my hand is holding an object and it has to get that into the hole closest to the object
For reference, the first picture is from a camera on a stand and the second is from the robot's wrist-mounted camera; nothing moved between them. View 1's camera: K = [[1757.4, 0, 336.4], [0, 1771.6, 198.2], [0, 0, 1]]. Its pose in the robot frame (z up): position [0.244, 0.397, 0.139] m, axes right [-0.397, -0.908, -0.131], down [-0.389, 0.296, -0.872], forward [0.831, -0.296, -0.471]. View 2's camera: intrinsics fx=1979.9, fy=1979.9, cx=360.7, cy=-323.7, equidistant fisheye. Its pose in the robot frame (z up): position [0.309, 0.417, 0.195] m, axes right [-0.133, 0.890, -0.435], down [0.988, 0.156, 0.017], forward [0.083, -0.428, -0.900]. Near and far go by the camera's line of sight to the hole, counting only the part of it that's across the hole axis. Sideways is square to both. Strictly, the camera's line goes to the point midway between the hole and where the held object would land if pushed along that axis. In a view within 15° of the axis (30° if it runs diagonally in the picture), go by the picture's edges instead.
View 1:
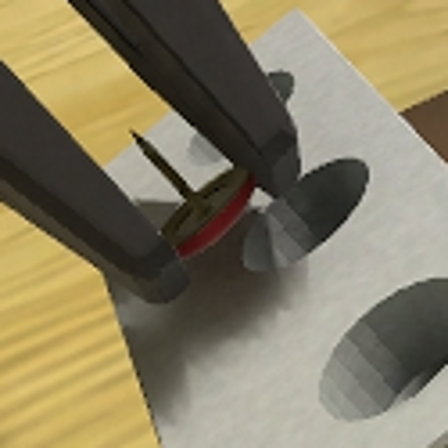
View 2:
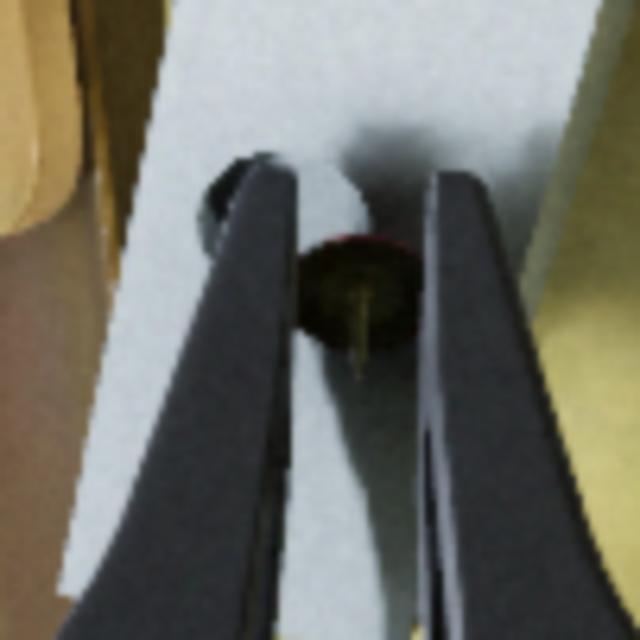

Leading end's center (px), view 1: x=221, y=230
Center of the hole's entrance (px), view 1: x=304, y=213
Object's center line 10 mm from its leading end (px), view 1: x=137, y=137
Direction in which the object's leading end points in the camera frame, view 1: [0.63, 0.72, 0.28]
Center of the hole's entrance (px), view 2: x=283, y=226
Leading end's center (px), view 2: x=360, y=274
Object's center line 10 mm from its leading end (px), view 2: x=358, y=368
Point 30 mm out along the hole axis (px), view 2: x=264, y=469
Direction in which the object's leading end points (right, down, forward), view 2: [0.01, -0.38, 0.92]
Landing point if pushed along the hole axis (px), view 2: x=360, y=253
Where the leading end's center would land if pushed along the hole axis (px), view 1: x=244, y=256

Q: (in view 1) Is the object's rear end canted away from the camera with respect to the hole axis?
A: Yes

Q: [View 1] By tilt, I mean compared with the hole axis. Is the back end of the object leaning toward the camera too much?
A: No

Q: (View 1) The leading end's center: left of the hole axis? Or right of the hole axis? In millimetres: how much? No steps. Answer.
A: Left, 5.9 mm
